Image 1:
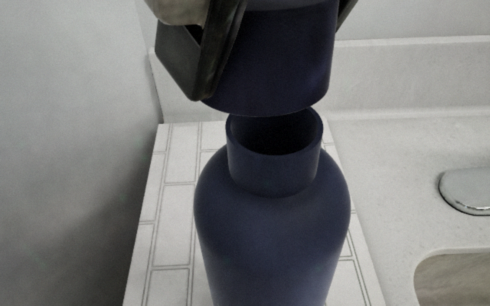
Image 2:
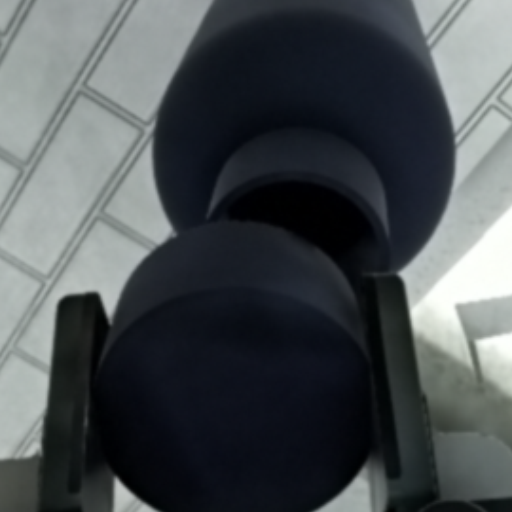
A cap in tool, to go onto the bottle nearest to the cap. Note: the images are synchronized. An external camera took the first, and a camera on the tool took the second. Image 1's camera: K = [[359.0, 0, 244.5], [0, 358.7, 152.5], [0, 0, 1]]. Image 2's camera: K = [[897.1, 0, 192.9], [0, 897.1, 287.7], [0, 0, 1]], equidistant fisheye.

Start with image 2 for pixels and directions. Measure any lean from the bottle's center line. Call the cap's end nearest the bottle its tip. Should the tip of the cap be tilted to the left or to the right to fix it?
The tip should be tilted to the right.
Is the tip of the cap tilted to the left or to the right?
The tip is tilted to the left.
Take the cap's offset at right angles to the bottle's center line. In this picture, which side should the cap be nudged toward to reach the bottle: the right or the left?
It should be nudged toward the right.
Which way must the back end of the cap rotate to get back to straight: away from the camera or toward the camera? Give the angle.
Away from the camera, 8°
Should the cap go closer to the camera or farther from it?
Closer
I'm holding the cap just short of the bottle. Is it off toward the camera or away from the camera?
It's off away from the camera.
